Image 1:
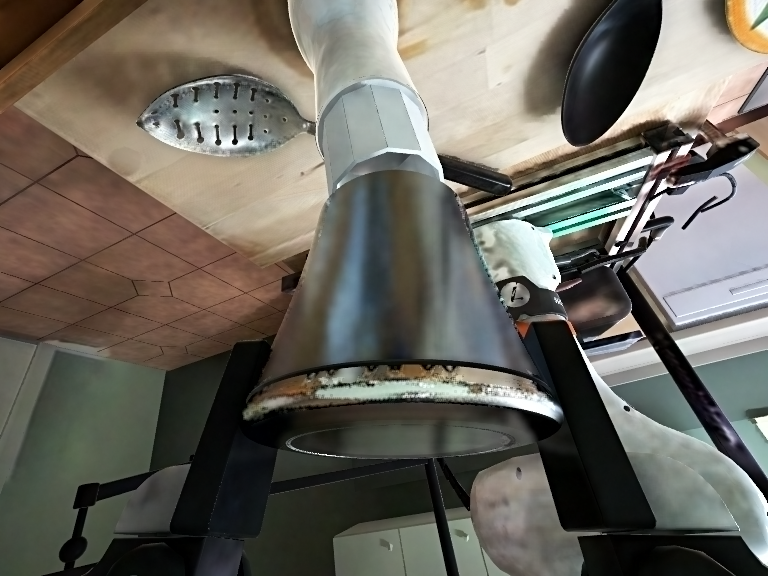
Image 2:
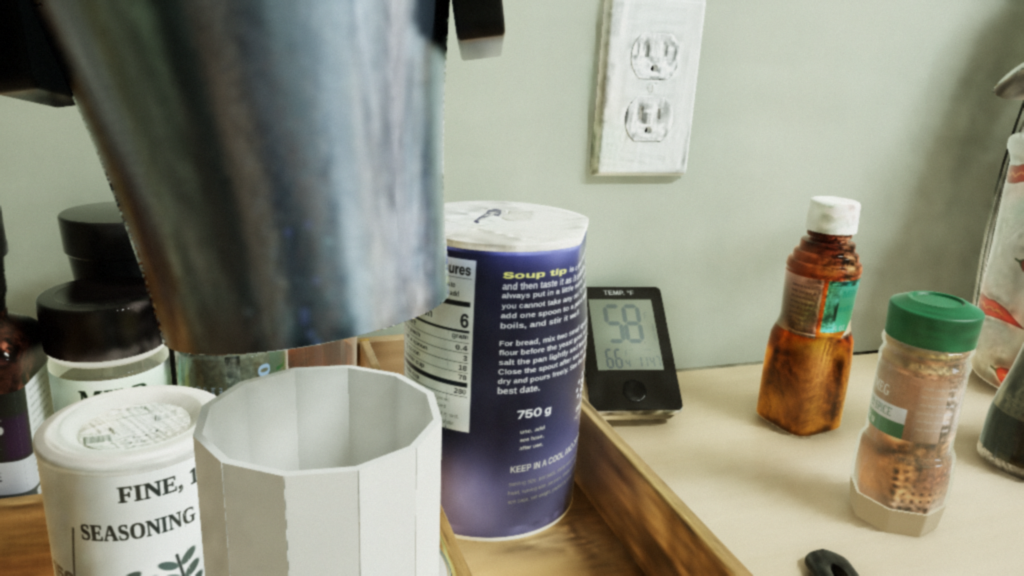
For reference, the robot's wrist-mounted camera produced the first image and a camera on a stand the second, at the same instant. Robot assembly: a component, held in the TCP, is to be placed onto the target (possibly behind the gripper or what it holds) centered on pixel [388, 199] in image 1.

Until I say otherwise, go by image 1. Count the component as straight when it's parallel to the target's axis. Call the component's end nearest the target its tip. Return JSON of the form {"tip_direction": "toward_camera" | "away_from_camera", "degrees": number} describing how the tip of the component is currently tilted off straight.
{"tip_direction": "away_from_camera", "degrees": 6}
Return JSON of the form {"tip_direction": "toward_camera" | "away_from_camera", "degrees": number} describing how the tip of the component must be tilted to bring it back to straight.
{"tip_direction": "toward_camera", "degrees": 6}
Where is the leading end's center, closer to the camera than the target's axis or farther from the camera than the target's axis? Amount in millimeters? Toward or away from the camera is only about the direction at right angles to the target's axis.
2.8 mm closer
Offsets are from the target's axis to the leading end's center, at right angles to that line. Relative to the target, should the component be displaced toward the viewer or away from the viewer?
Away from the viewer
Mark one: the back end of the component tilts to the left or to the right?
left
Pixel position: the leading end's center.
[392, 233]
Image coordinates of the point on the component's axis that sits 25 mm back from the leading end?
[394, 299]
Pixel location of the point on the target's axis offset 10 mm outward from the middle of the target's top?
[394, 220]
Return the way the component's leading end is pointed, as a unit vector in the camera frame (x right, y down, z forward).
[-0.01, -0.83, 0.56]
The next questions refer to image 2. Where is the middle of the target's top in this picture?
[321, 412]
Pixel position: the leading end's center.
[311, 311]
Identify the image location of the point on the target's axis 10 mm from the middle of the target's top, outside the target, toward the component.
[319, 359]
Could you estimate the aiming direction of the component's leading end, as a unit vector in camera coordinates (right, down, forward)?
[0.12, 0.97, 0.21]
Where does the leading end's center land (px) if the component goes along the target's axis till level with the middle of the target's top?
[314, 405]
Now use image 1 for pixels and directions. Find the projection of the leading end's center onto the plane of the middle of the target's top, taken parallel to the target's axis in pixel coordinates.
[383, 194]
